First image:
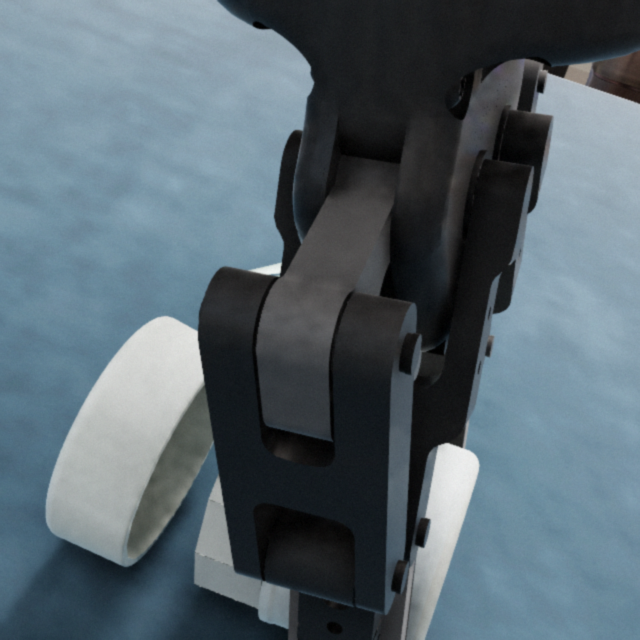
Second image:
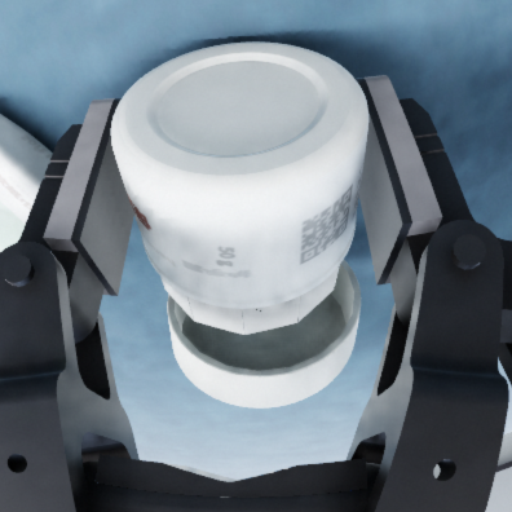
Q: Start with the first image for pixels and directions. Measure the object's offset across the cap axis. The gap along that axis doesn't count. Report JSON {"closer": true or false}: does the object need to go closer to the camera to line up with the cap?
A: {"closer": true}
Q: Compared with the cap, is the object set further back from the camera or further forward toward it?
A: Further back
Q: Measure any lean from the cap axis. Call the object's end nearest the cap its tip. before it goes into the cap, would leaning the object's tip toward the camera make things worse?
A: no
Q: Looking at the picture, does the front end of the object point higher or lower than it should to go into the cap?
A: lower
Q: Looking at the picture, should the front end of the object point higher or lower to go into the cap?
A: higher
